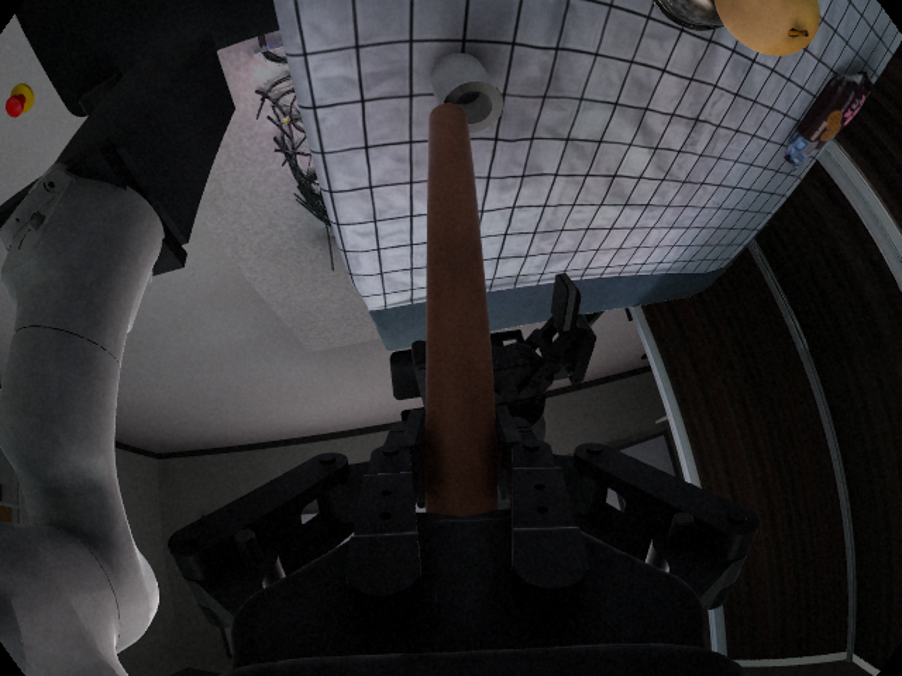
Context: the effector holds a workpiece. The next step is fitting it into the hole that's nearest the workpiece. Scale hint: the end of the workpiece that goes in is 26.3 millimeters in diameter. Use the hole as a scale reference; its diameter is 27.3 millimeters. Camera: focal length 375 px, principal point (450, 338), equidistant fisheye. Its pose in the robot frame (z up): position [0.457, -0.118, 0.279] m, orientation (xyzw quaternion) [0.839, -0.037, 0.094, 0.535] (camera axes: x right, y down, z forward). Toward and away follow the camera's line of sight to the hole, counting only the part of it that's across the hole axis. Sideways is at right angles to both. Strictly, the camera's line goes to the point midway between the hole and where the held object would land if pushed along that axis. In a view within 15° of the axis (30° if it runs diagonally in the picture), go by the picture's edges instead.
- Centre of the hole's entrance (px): (473, 107)
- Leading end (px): (447, 118)
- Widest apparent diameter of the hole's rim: 40 px
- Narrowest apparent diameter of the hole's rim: 32 px
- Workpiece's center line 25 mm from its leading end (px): (448, 137)
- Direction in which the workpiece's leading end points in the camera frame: [-0.02, -0.90, 0.43]
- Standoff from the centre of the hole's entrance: 2.7 mm
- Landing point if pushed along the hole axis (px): (447, 116)
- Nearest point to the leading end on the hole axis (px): (474, 109)

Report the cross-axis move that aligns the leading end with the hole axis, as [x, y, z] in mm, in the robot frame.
[17.6, 5.7, 0.0]

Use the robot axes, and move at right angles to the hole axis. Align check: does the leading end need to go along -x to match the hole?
No

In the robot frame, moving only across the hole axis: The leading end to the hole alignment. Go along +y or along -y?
+y

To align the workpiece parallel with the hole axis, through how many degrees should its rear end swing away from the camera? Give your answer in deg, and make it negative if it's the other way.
4

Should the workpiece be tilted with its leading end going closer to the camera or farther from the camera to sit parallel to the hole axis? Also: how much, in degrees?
4° closer

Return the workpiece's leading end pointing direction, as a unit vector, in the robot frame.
[0.17, 0.00, -0.99]

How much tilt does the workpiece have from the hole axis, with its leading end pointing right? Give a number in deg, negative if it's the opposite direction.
9

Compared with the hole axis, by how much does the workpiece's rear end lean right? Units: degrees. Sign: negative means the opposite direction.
-9

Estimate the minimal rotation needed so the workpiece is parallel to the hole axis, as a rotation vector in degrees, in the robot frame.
[0, 10, 0]
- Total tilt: 10°
